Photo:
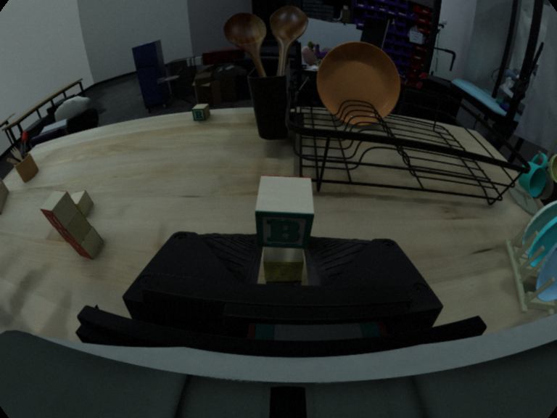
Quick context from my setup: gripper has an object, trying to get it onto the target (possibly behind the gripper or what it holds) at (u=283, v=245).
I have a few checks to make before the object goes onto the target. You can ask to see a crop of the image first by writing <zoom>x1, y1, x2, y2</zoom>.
<zoom>210, 170, 360, 320</zoom>
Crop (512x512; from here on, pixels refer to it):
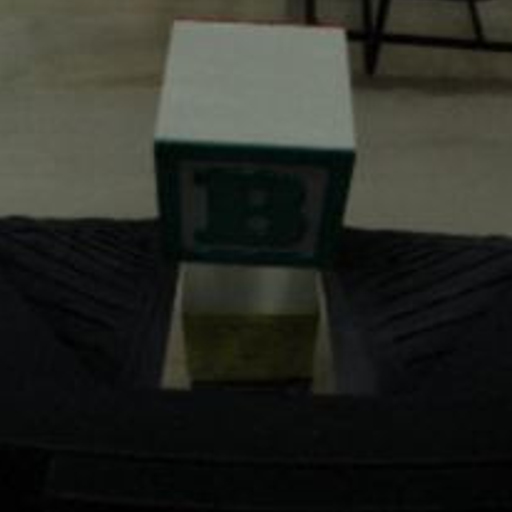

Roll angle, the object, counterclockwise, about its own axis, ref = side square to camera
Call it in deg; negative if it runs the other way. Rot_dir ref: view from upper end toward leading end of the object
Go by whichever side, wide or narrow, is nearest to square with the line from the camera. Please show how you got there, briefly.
Across its leading end, its midline runs from x=170, y=195 to x=330, y=203
Square to the camera, that would run from x=170, y=194 to x=330, y=204
So it's rolled about 1° counterclockwise
Answer: +1

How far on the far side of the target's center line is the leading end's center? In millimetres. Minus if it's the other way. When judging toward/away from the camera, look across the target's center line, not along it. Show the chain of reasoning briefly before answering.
Leading end at x=250, y=199, target at x=249, y=256
Gap along the axis ≈ 31.0 mm
Pushed straight on, it lands at x=248, y=292
Its miss has a component of 36.2 px toward the camera
Scale that way ≈ 3.82 px/mm
Offset = 36.2 / 3.82 = 9.5 mm
Answer: -9.5

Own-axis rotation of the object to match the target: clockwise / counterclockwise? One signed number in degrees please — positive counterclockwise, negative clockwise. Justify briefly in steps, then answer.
Across its leading end, its midline runs from x=170, y=195 to x=330, y=203
Matched to the target, that would run from x=169, y=198 to x=330, y=199
So it's rolled about 3° clockwise
Answer: +3

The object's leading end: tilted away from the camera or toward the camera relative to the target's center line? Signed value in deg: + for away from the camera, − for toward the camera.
-1
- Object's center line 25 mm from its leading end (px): x=256, y=97
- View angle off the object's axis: 40 degrees
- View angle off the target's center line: 36 degrees
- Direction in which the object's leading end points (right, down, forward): [-0.02, 0.71, 0.71]
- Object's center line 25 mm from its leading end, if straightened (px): x=252, y=98
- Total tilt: 2 degrees
